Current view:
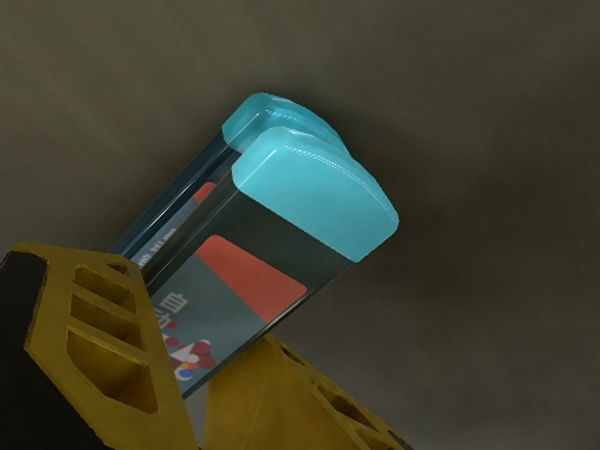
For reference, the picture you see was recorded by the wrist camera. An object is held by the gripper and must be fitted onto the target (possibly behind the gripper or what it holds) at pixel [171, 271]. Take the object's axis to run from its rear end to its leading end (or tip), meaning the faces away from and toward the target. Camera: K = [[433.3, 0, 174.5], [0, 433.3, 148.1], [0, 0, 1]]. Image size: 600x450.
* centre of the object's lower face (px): x=172, y=316
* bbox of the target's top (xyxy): [45, 112, 352, 367]
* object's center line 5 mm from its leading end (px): x=171, y=334
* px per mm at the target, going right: 3.6
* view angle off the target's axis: 53 deg
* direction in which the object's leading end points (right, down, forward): [0.04, -0.48, 0.88]
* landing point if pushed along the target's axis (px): x=170, y=262

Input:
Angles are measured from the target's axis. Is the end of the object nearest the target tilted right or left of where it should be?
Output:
right

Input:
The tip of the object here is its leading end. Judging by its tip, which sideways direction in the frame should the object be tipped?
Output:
Left

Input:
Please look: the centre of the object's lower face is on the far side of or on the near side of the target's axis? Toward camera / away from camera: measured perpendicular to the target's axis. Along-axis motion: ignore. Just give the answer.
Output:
near side

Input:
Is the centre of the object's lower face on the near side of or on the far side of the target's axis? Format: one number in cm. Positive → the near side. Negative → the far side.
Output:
+0.39

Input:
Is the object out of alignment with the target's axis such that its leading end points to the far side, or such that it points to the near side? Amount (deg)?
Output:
far side, 9 deg

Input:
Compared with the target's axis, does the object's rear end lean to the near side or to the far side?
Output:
near side
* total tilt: 9 deg
